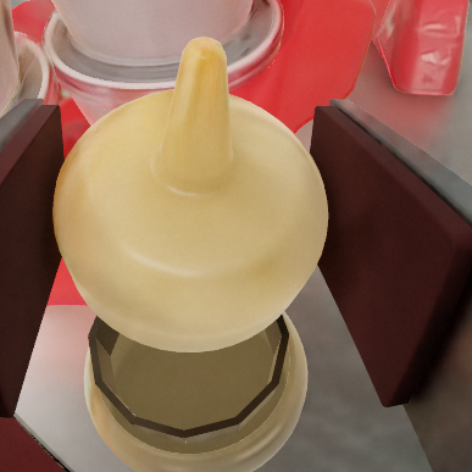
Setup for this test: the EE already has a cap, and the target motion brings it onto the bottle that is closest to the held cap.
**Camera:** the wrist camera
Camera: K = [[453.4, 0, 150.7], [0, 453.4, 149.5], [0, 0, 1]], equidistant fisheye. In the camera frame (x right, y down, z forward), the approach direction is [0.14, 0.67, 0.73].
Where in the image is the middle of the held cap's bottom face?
(188, 233)

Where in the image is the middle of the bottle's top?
(186, 337)

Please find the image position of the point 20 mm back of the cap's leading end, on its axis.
(194, 166)

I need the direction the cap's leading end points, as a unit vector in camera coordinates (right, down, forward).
[0.02, 0.60, 0.80]

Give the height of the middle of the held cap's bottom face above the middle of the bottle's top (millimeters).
12.3

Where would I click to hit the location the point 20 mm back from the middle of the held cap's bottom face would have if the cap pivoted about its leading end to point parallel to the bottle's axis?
(177, 156)

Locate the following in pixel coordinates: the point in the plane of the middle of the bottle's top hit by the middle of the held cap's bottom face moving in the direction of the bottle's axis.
(193, 266)

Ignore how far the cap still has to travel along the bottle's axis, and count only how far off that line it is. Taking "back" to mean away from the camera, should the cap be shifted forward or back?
forward

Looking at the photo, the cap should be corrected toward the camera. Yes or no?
Yes

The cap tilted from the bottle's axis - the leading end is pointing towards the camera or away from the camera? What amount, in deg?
6° away

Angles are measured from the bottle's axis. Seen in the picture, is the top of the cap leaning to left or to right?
right

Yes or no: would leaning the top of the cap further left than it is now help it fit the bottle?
yes

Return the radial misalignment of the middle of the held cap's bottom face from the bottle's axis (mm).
14.9
